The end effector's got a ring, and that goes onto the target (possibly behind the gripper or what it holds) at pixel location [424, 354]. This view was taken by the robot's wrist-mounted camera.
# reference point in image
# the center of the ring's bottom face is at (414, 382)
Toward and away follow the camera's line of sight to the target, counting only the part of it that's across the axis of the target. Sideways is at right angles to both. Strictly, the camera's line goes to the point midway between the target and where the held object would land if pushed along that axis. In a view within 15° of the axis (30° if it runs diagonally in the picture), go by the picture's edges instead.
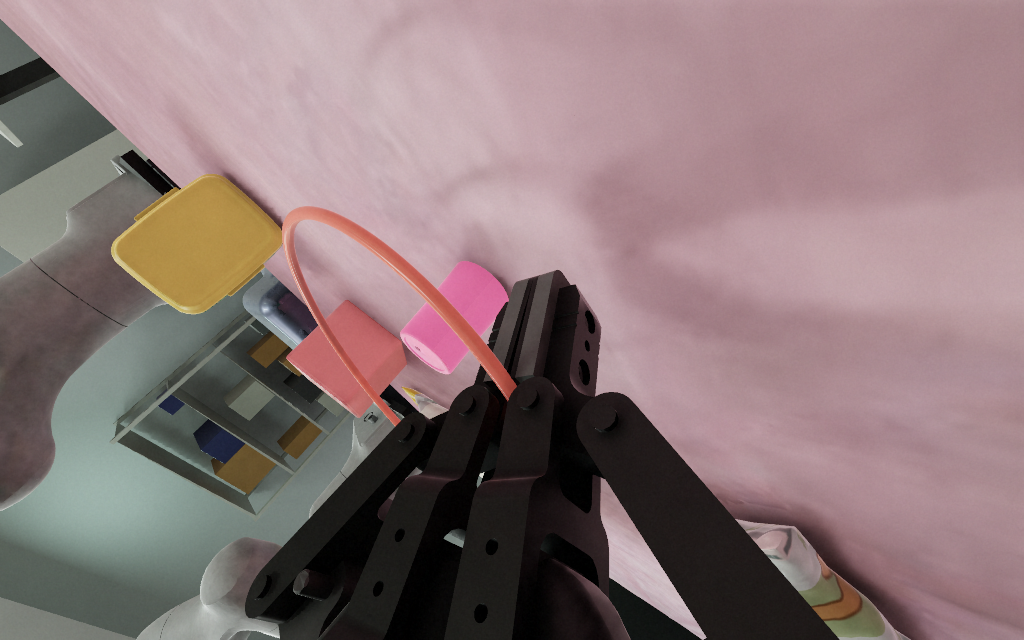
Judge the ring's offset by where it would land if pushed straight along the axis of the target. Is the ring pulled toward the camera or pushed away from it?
pulled

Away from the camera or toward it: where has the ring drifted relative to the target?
Toward it

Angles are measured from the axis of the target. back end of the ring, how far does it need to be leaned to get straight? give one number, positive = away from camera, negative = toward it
+5°

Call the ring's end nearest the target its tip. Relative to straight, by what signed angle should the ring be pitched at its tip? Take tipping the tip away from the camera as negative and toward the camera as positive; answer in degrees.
+5°

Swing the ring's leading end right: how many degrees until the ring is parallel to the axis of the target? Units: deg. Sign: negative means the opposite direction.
-10

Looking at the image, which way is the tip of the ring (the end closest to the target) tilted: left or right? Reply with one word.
right

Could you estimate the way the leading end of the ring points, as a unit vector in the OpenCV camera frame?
[0.65, -0.57, 0.50]

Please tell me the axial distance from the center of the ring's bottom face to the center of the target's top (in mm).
14.4 mm

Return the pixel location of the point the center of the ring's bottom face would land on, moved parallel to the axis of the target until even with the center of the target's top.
(438, 354)

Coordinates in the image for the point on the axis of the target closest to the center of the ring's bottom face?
(401, 380)
